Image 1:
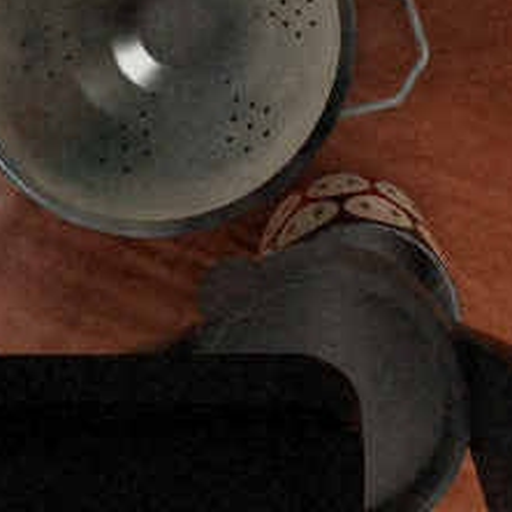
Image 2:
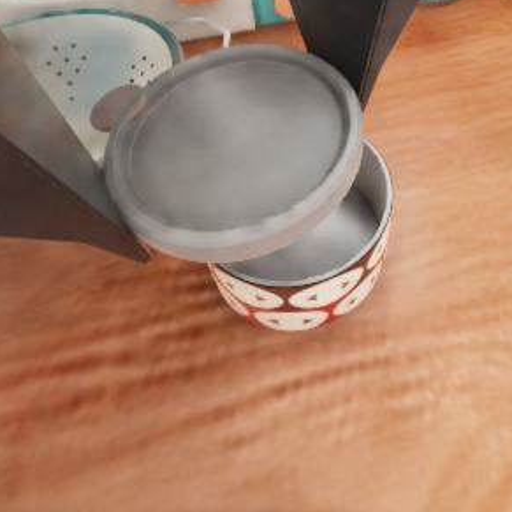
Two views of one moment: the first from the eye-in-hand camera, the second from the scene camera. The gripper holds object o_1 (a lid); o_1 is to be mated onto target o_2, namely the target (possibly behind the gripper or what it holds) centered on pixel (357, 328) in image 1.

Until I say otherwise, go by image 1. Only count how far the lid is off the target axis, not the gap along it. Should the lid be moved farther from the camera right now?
Yes

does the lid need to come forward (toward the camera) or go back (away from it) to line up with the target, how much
back, 7.6 mm

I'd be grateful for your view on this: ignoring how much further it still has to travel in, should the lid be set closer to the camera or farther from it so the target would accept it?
farther

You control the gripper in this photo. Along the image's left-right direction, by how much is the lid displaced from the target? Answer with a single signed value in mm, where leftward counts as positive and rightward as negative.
+9.8 mm

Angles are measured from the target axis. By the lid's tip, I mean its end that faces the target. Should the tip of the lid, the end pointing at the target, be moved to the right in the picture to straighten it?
No

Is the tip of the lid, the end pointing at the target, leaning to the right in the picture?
Yes
